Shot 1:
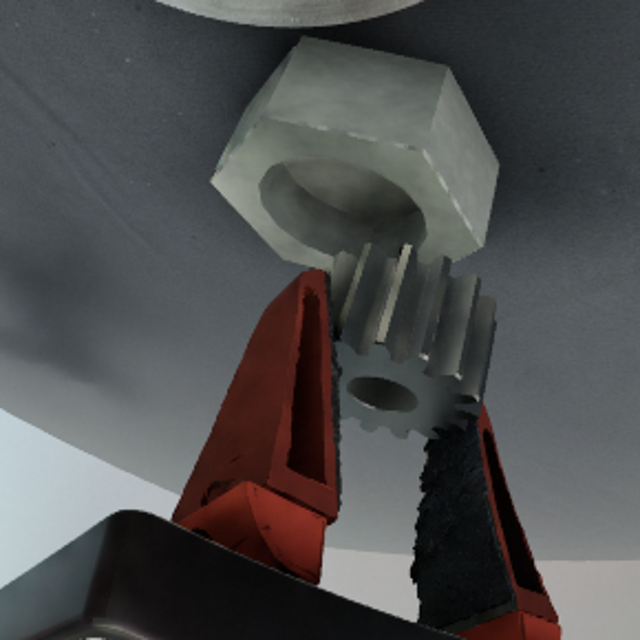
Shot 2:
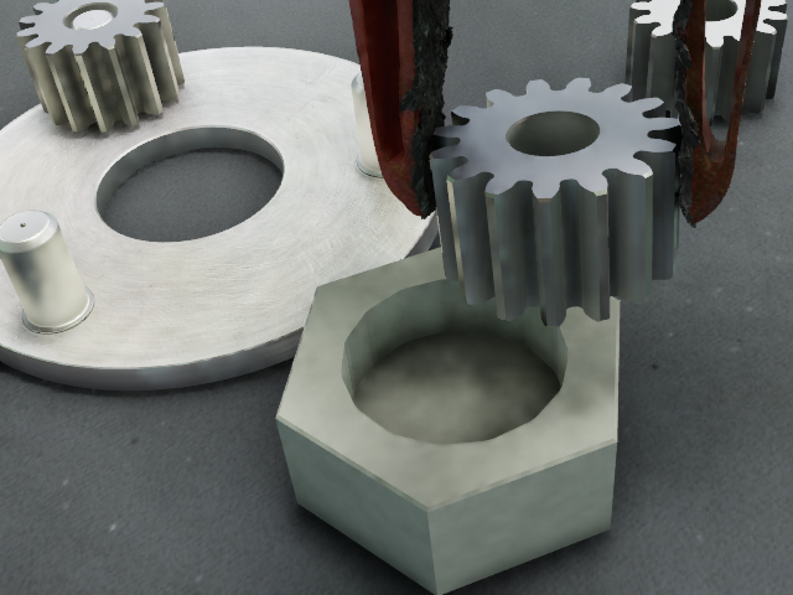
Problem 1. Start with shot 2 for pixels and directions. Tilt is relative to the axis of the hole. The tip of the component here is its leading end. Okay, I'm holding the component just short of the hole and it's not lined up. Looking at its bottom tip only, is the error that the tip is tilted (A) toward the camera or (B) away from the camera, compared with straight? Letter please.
A
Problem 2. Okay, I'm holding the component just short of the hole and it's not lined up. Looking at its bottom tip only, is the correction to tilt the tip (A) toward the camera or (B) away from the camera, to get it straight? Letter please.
B
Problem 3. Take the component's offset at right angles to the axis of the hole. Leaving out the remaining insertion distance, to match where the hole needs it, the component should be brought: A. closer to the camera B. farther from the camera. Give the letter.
A
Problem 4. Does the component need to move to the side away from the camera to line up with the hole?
No
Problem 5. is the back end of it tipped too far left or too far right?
left
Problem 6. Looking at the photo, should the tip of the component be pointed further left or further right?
It should be pointed further left.
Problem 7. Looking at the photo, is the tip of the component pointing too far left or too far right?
It's pointing too far right.
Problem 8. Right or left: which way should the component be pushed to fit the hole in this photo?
It should be pushed to the left.
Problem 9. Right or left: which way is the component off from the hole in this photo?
It's off to the right.
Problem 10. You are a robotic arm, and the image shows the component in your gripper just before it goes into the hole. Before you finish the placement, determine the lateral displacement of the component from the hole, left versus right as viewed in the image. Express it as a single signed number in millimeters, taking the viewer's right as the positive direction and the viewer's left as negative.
+20 mm
